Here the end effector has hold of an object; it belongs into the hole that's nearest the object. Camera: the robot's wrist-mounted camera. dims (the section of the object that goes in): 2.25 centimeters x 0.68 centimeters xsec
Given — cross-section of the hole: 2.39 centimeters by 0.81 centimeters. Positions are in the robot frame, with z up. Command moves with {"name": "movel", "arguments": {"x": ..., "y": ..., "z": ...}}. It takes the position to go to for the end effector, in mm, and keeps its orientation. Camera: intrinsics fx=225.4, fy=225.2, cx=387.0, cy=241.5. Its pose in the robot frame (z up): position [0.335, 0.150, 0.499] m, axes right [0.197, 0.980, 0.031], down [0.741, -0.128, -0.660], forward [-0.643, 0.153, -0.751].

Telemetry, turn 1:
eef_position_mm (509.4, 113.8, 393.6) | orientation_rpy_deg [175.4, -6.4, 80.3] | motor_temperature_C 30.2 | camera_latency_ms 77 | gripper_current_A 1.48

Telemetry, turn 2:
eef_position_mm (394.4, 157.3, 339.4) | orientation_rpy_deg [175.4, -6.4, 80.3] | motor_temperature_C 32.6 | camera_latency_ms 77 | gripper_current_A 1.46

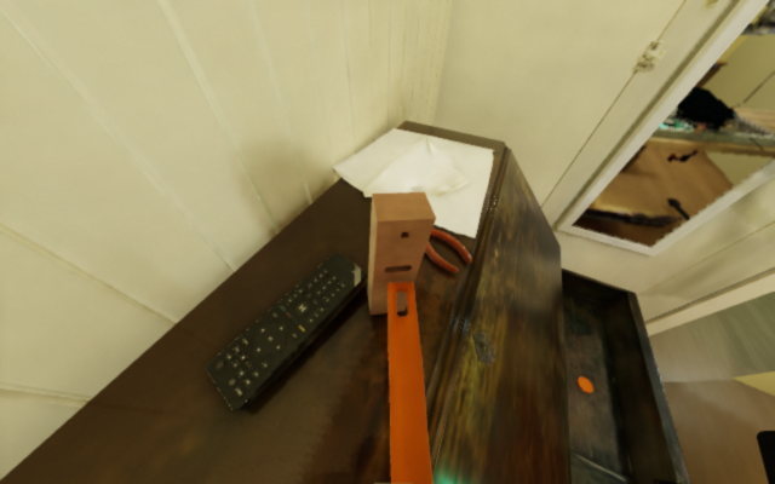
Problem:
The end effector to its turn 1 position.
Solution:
{"name": "movel", "arguments": {"x": 509.4, "y": 113.8, "z": 393.6}}

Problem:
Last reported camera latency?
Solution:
77 ms
